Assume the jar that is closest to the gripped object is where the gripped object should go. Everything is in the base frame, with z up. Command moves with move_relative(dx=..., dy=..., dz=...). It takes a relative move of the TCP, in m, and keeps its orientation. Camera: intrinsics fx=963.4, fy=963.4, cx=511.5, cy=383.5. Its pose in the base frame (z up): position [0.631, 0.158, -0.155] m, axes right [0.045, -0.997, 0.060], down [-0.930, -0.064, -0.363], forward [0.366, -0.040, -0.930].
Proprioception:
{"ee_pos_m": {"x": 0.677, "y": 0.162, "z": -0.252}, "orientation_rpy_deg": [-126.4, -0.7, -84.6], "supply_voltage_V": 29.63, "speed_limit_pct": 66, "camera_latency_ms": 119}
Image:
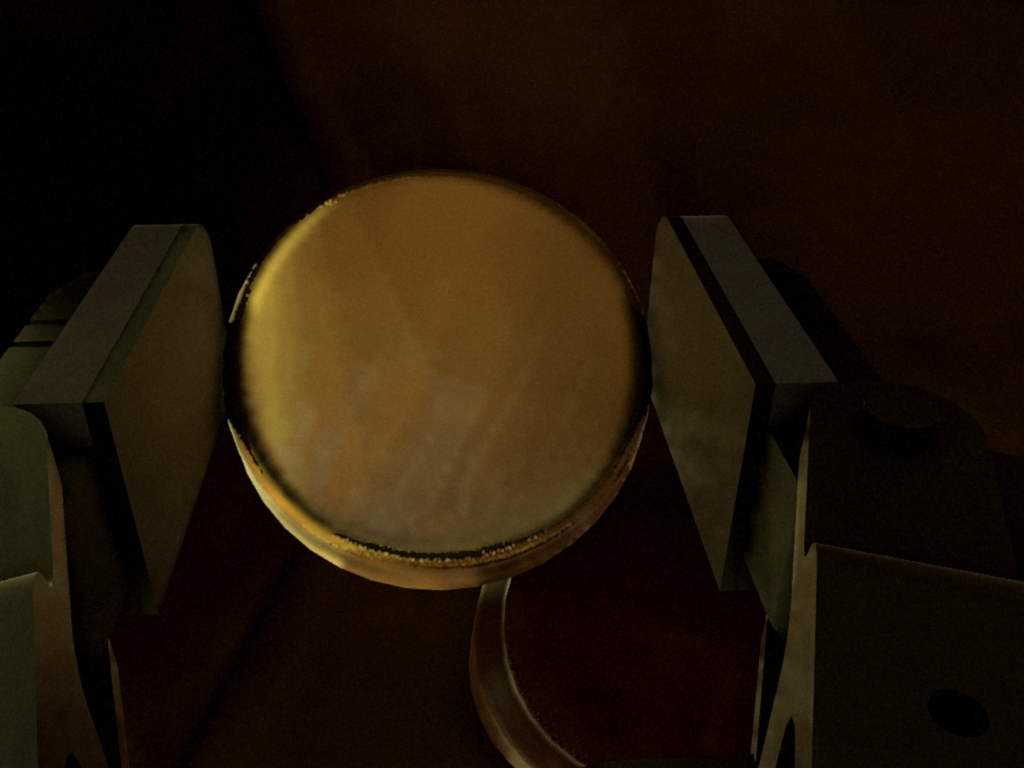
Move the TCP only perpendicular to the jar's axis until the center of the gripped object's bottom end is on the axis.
move_relative(dx=-0.024, dy=-0.032, dz=0.000)
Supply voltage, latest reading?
29.63 V
